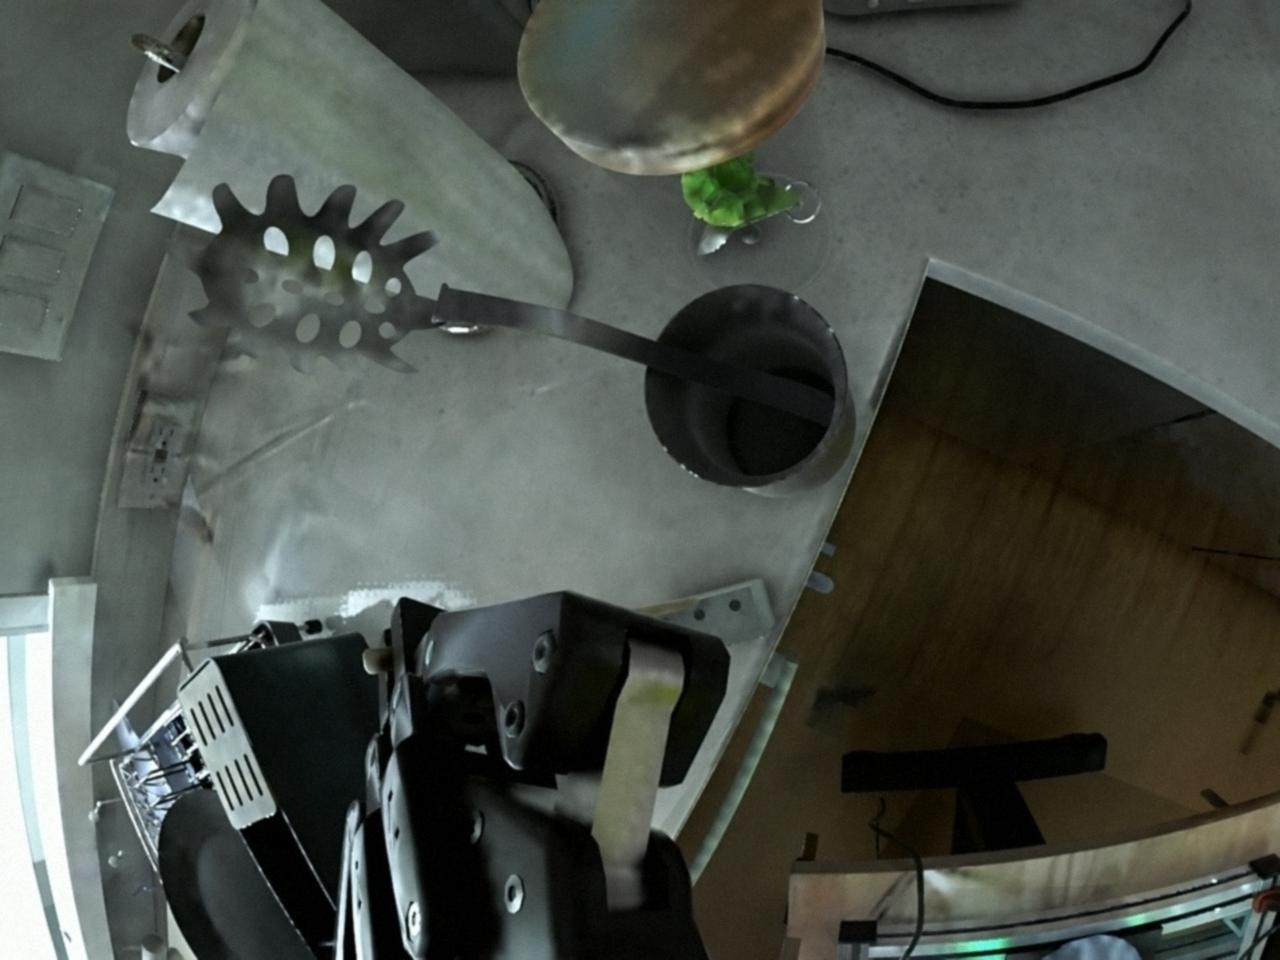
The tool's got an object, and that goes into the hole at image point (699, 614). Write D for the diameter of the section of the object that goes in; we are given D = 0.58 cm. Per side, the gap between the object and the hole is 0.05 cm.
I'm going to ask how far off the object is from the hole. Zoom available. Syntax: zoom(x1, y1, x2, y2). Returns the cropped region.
zoom(640, 560, 740, 660)
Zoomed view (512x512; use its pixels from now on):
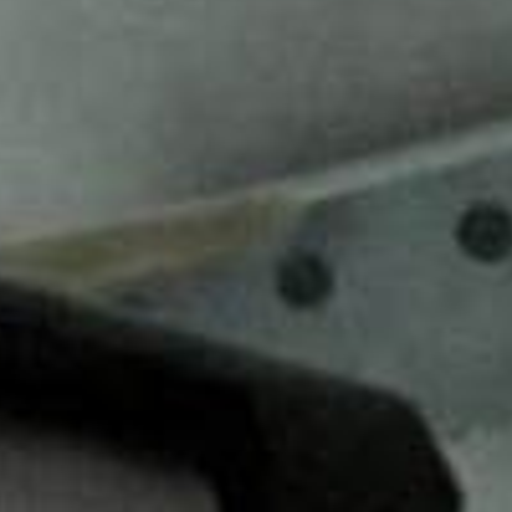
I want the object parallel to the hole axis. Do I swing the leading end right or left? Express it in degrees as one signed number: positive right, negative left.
-5
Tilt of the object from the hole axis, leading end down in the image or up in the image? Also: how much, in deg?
Down, 4°
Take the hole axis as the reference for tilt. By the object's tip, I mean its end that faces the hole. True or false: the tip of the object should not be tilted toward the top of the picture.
False
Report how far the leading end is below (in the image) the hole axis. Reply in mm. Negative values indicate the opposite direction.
-7.9
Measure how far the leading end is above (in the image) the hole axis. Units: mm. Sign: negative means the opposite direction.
7.9
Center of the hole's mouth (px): (303, 279)
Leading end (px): (280, 210)
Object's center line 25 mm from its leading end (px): (201, 227)
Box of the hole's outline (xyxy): [274, 249, 333, 309]
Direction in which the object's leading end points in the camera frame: [0.41, 0.10, 0.91]
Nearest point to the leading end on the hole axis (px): (302, 280)
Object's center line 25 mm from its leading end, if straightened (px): (219, 245)
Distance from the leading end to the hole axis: 8.3 mm
